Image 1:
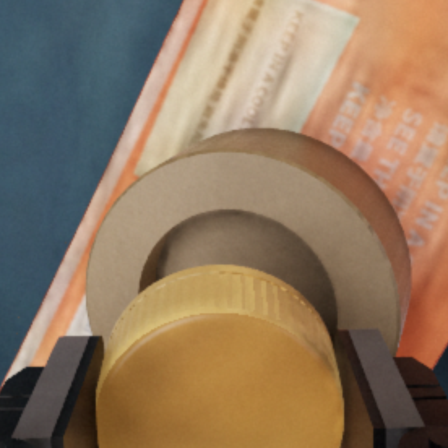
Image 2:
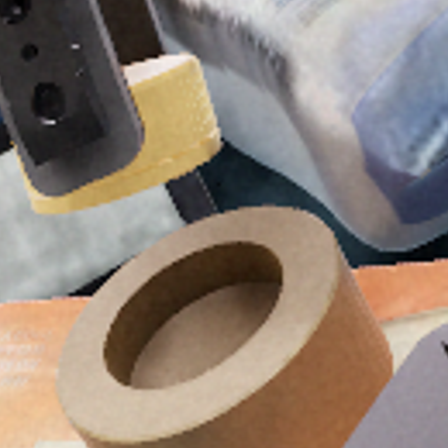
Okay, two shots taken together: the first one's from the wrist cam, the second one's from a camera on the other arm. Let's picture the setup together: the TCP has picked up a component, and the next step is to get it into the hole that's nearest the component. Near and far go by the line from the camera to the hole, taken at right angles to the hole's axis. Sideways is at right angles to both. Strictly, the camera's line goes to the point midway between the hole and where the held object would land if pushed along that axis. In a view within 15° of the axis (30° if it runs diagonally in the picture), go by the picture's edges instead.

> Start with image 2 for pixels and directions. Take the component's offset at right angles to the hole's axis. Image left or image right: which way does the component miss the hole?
Image right
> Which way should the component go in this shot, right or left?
It should go left.
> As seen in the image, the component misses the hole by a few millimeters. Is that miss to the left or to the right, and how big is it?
To the right, 1.8 mm
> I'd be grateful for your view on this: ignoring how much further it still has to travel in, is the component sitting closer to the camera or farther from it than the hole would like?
farther
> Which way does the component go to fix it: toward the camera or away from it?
Toward the camera, 4.7 mm.
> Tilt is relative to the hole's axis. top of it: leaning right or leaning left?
right
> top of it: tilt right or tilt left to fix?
left
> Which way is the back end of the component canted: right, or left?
It's canted right.
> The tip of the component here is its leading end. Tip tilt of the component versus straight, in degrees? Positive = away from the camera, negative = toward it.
-13°
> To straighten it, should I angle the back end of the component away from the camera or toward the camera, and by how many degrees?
Toward the camera, 13 degrees
